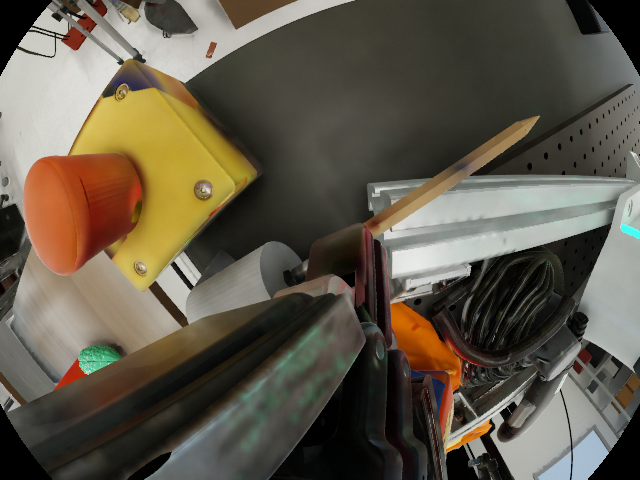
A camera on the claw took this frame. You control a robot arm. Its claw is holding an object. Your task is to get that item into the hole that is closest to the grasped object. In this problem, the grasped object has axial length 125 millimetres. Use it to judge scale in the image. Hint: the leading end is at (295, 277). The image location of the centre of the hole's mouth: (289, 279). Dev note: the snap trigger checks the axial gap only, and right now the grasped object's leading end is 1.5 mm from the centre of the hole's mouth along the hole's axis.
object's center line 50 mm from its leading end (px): (408, 205)
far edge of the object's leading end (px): (298, 275)

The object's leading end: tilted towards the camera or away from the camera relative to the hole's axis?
towards

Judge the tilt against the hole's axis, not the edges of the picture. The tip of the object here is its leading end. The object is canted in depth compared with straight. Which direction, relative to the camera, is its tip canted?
Toward the camera

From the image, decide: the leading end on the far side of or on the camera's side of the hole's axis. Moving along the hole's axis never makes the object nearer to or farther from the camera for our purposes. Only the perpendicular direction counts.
far side

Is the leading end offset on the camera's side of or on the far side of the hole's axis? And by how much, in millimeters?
far side, 2 mm

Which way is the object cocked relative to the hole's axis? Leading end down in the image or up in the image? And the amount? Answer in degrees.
down, 6°

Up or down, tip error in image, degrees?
Down 6°
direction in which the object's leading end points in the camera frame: [-0.81, 0.53, 0.23]
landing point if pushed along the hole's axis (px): (292, 278)
